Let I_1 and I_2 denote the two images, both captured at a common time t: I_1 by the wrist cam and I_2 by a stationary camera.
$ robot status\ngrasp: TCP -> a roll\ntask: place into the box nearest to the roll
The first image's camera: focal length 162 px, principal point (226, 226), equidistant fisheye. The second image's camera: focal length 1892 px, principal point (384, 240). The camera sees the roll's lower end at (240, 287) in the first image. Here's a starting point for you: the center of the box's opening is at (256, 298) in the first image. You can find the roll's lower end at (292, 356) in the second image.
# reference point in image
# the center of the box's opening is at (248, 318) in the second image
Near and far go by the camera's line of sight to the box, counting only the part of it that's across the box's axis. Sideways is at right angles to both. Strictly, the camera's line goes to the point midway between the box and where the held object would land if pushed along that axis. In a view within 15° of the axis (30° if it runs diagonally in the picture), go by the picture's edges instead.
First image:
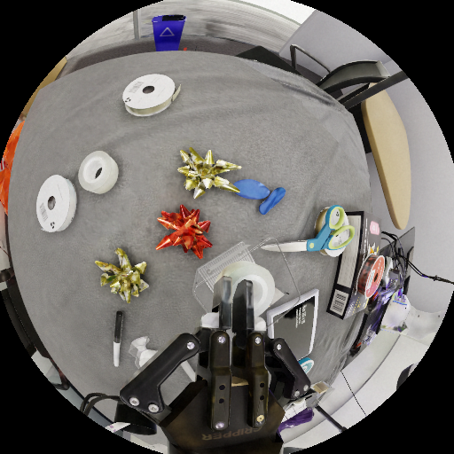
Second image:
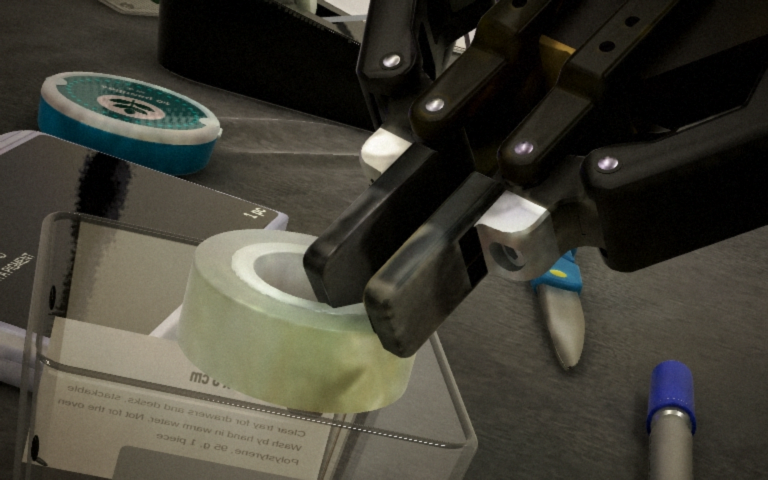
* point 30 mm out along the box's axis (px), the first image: (271, 311)
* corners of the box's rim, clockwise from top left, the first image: (192, 290), (274, 236), (301, 299), (238, 346)
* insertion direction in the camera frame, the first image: [-0.28, -0.03, 0.96]
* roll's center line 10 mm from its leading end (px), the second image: (302, 316)
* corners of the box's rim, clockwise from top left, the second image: (54, 208), (414, 287), (474, 447), (35, 359)
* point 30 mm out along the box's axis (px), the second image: (280, 200)
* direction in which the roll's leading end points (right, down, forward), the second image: [-0.24, 0.91, 0.34]
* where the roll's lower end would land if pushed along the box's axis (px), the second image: (289, 367)
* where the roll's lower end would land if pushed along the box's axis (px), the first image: (239, 286)

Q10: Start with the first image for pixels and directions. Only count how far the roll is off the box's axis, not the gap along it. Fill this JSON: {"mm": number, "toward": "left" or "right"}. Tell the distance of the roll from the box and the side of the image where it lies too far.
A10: {"mm": 3, "toward": "left"}

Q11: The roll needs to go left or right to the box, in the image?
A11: Right

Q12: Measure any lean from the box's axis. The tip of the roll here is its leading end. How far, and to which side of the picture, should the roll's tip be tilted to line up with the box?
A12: 2.3° to the right

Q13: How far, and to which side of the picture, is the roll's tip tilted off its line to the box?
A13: 2.3° to the left

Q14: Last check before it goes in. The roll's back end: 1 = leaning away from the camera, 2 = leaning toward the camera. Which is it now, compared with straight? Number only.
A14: 2

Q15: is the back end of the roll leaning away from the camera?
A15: no

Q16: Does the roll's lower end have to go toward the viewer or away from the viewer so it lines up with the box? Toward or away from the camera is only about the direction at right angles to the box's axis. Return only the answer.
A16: away

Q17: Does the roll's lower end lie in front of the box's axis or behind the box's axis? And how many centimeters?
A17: 2.5 cm in front
